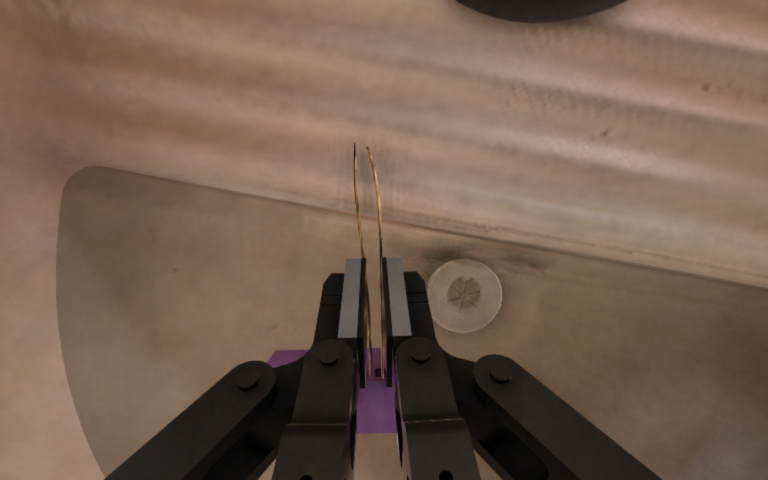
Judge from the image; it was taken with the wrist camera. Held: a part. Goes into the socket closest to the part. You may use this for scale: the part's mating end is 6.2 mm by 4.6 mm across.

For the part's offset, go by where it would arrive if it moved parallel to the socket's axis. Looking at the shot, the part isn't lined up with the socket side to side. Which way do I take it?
Right
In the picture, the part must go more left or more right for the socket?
More right
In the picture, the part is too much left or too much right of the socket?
Too much left
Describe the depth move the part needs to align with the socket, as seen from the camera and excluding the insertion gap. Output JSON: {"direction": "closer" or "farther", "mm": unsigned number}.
{"direction": "farther", "mm": 4}
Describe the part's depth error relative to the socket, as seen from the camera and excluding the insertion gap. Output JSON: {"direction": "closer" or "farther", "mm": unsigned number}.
{"direction": "closer", "mm": 4}
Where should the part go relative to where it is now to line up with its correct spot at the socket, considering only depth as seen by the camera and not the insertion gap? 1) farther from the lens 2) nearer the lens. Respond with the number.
1
